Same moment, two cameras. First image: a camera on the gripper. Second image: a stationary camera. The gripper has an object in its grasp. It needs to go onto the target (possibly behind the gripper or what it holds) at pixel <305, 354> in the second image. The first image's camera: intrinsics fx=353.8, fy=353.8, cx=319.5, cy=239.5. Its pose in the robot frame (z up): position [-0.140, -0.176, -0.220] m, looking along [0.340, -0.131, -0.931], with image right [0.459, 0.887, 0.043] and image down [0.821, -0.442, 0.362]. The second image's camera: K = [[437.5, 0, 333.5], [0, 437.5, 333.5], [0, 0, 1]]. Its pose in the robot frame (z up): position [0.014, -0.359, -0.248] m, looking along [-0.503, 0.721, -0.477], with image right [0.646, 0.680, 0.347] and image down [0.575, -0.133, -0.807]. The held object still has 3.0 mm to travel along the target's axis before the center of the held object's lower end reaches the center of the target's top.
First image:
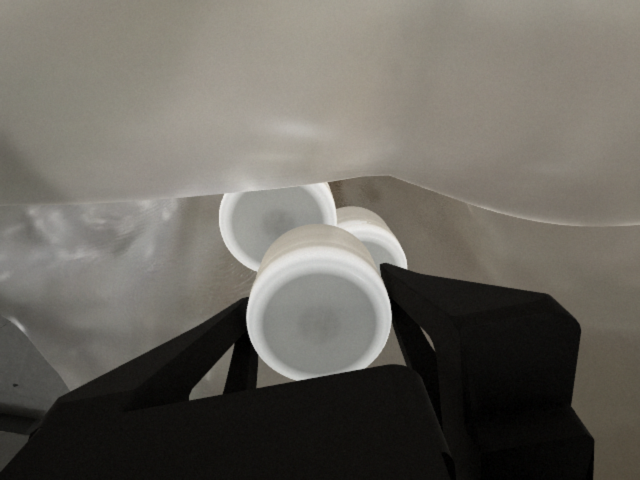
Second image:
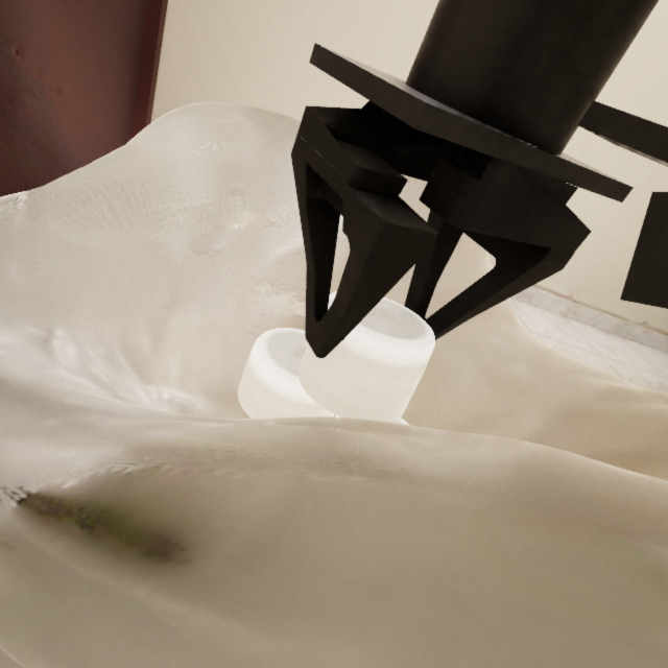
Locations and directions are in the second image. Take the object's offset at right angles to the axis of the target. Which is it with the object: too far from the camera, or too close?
Too close to the camera, 14 mm.
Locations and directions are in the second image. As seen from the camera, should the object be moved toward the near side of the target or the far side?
far
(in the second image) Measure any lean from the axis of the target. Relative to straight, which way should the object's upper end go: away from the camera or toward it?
Its upper end should go toward the camera.
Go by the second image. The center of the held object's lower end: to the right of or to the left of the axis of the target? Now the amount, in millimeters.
28 mm right
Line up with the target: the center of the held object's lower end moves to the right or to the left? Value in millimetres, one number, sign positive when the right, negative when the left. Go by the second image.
-28
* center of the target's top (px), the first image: [276, 225]
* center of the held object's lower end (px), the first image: [317, 280]
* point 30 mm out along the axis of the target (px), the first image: [271, 252]
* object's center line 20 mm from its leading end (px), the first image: [318, 300]
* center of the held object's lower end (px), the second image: [352, 386]
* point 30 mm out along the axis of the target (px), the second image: [324, 304]
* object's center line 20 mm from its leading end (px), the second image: [366, 351]
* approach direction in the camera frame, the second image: [-0.35, 0.81, 0.48]
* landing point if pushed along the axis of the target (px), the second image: [350, 391]
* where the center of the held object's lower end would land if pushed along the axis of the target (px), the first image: [317, 277]
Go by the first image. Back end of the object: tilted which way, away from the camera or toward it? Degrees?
Toward the camera, 4°
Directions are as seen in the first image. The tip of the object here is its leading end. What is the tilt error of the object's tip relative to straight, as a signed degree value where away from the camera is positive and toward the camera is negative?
+4°
